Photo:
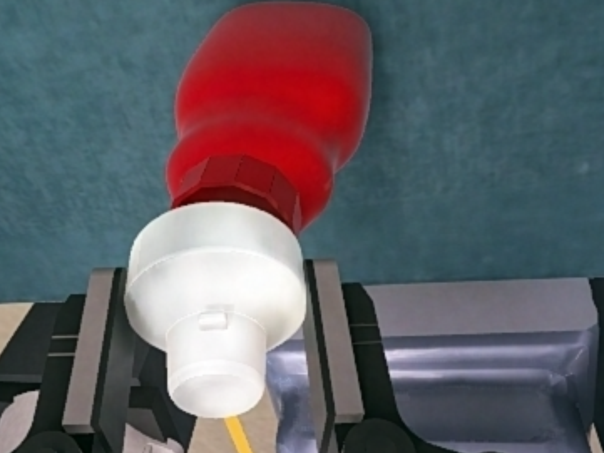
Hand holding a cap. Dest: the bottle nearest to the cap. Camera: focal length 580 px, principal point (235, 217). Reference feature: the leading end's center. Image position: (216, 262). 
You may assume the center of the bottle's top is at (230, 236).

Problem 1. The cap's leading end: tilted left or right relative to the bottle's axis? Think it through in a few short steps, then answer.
Leading end at (216, 262)
30 mm back along its center line: (216, 372)
If it were straight, that would be at (184, 359)
The difference has a component of 34.3 px right
At about 4.88 px/mm, that's 34.3 / 4.88 = 7.0 mm
Its tail end leans asin(7.0 / 30) = 13° that way, so its leading end points left
Final answer: Left

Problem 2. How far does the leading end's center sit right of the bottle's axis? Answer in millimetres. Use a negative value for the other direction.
-1.3

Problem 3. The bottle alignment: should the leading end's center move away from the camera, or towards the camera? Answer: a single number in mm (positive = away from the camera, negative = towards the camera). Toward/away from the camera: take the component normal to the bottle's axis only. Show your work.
Leading end at (216, 262), bottle at (230, 236)
Gap along the axis ≈ 14.2 mm
Pushed straight on, it lands at (228, 227)
Its miss has a component of 7.9 px towards the camera
Scale that way ≈ 2.9 px/mm
Offset = 7.9 / 2.9 = 2.7 mm
Final answer: 2.7

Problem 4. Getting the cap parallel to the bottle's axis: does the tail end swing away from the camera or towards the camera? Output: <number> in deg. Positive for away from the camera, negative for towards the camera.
-4
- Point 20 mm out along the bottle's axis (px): (213, 288)
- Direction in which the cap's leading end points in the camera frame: [-0.02, -0.70, 0.72]
